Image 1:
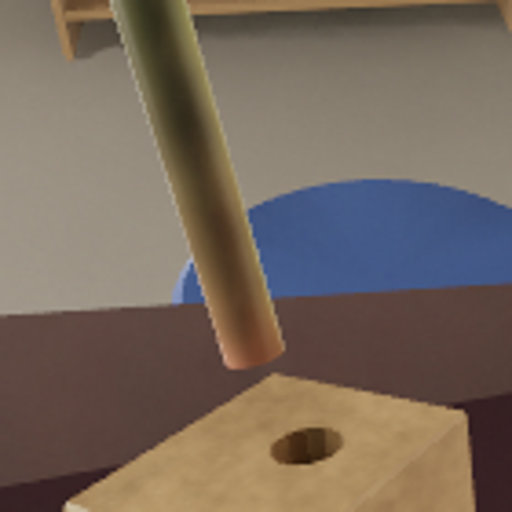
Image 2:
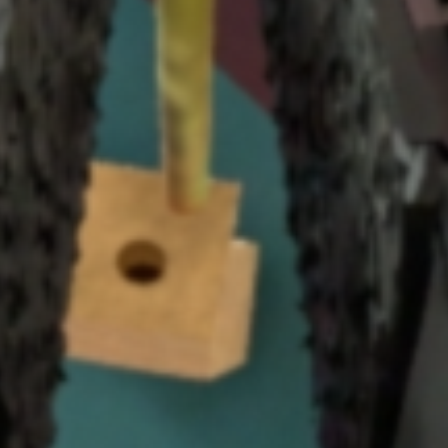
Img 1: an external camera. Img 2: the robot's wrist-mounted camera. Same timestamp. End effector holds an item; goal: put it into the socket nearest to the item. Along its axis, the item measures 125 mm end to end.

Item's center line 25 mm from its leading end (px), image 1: (174, 83)
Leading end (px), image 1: (255, 356)
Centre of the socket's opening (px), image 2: (141, 262)
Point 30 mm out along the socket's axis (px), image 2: (136, 200)

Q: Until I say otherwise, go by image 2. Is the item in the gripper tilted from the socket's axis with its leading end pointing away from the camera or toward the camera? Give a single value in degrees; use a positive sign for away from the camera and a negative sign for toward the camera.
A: -5
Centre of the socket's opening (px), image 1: (306, 445)

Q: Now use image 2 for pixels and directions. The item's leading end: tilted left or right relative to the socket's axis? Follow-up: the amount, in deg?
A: 0 deg
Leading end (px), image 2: (186, 196)

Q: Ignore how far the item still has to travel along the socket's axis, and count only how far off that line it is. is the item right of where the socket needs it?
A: yes
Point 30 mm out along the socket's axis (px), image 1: (239, 96)
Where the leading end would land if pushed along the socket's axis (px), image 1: (266, 407)

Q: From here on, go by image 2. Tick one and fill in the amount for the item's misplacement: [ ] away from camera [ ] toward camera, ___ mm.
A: Away from camera, 8.3 mm

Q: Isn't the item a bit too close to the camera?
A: No
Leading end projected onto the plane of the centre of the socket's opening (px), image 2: (185, 208)
